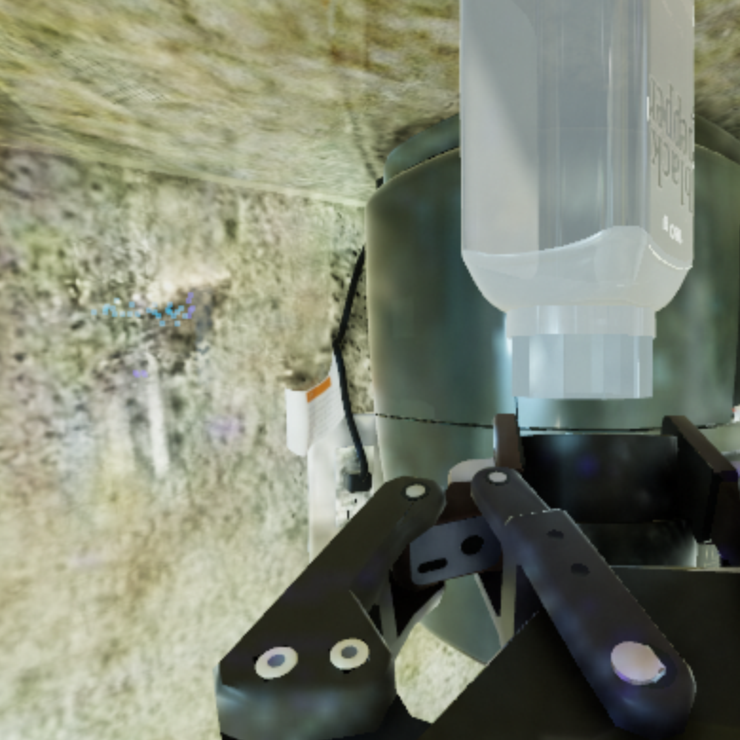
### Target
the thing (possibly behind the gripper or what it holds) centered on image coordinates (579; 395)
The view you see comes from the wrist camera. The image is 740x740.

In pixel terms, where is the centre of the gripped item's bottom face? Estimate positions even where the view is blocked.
[593, 436]

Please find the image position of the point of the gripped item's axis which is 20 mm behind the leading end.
[595, 505]

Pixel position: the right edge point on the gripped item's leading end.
[676, 435]

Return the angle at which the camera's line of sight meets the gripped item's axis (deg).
87

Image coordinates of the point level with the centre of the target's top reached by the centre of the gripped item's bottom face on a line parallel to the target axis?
[593, 395]

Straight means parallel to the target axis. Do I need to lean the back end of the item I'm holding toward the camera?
No.

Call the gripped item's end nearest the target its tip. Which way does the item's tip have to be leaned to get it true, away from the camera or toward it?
Toward

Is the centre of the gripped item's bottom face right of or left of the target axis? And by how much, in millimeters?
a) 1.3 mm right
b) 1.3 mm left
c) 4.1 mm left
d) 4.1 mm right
d

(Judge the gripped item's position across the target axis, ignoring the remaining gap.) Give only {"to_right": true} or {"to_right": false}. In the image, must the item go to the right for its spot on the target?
{"to_right": false}

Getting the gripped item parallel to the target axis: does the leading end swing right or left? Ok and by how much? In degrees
2° right

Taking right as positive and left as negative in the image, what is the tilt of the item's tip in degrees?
-2°

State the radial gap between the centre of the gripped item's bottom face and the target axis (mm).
4.1
